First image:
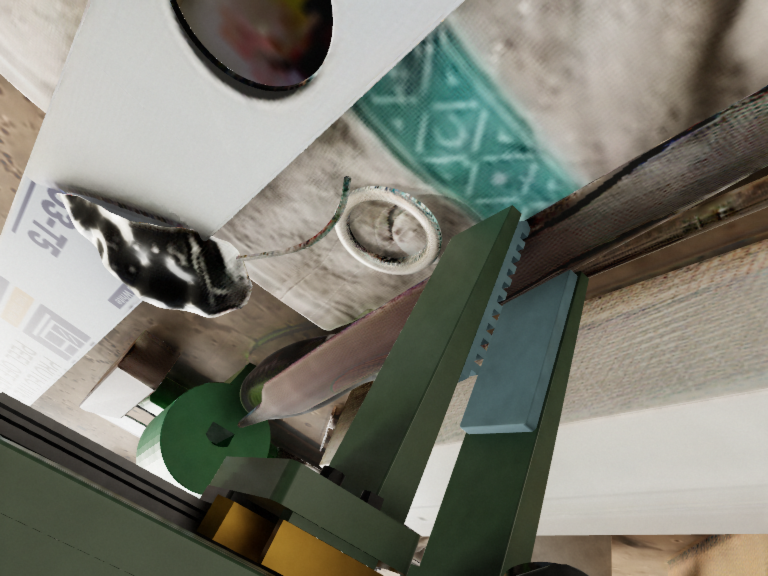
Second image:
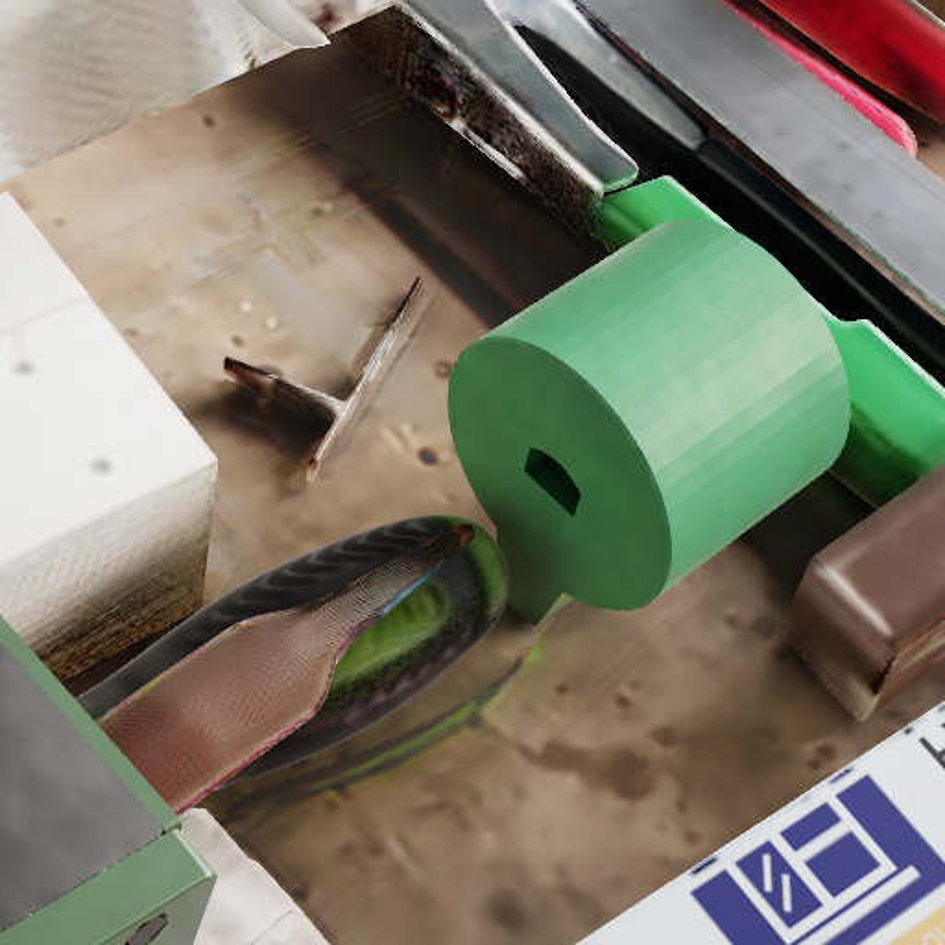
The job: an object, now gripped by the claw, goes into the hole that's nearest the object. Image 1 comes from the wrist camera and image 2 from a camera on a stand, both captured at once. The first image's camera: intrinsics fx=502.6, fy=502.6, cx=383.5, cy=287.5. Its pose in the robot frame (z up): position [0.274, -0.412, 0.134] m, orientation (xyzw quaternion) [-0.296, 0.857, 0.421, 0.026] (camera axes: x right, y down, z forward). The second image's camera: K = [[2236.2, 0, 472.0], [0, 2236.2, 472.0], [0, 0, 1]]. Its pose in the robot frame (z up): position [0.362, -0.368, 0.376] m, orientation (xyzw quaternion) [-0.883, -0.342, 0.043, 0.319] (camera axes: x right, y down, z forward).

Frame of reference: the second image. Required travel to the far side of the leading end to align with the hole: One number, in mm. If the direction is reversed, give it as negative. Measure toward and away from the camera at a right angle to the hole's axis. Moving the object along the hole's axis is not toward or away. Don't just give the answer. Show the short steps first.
The second image: leading end at (470, 529), hole at (553, 478)
The first image: leading end at (240, 425), hole at (219, 436)
Let g be the gap along the axis, d the offset away from the second image's camera, and s the offset downward in the second image
s ≈ -1.0 mm
In the second image it looks 18.1 mm out along the axis: 0.86 g + 0.52 d = 18.1
In the first image it looks 11.1 mm out along the axis: 0.37 g + 0.92 d - 0.16 s = 11.1
Solving: g = 18.3 mm, d = 4.5 mm
So: -4.5
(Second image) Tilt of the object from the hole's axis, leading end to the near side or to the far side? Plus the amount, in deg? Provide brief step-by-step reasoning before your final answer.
If it were straight, the object would be seen about 61° from end-on
It's seen about 63° from end-on
Its tail end leans 63 - 61 = 2° to the far side, so its leading end points to the near side
So: 2° to the near side
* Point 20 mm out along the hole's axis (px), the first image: (233, 428)
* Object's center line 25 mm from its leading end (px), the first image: (261, 413)
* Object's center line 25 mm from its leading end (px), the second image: (368, 598)
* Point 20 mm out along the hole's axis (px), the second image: (476, 531)
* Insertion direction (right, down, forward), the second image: [0.72, -0.49, 0.49]
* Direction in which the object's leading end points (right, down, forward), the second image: [0.74, -0.49, 0.46]
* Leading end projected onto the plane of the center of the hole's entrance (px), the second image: (539, 481)
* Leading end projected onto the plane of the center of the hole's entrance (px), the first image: (227, 432)
